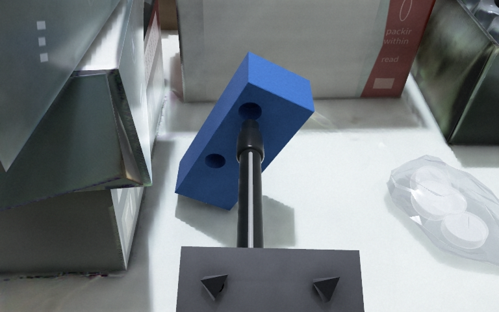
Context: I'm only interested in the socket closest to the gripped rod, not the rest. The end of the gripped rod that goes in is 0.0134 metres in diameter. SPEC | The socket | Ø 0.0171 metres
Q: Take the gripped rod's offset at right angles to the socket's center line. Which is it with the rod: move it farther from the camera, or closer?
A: Move it closer to the camera, 6.4 mm.
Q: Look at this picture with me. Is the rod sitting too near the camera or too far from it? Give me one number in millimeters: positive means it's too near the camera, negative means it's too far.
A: -6.4 mm
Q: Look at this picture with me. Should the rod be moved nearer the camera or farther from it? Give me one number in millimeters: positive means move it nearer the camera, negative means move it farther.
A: +6.4 mm
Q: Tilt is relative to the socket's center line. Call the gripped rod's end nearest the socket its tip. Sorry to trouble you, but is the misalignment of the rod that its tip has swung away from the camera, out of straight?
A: Yes
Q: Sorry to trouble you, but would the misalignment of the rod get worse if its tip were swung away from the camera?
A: Yes
